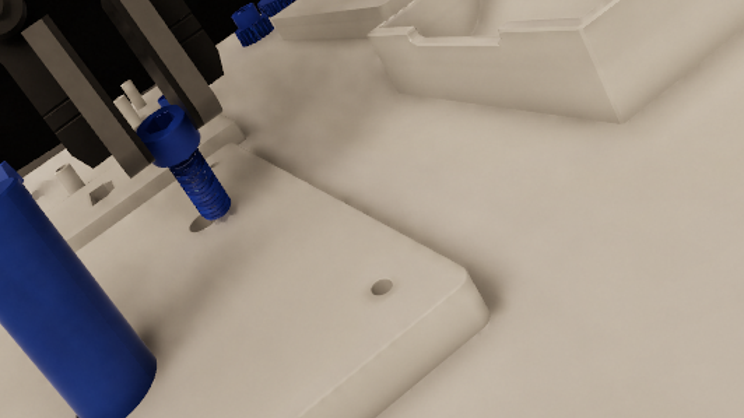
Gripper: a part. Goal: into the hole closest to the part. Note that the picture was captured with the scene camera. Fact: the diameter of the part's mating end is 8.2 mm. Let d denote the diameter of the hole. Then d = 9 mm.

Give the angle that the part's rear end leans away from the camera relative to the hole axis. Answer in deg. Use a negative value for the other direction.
-14.6
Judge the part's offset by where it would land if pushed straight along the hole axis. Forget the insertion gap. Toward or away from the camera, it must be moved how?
Away from the camera
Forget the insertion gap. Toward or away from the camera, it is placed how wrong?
Too much toward the camera
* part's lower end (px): (216, 207)
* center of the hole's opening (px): (204, 219)
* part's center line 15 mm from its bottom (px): (187, 164)
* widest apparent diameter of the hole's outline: 36 px
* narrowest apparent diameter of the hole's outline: 14 px
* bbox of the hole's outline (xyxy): [189, 207, 220, 231]
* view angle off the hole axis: 66.8 deg
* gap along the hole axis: 2.4 mm
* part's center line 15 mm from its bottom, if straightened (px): (183, 159)
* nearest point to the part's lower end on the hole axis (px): (199, 212)
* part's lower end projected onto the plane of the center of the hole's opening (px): (221, 215)
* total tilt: 14.6 deg
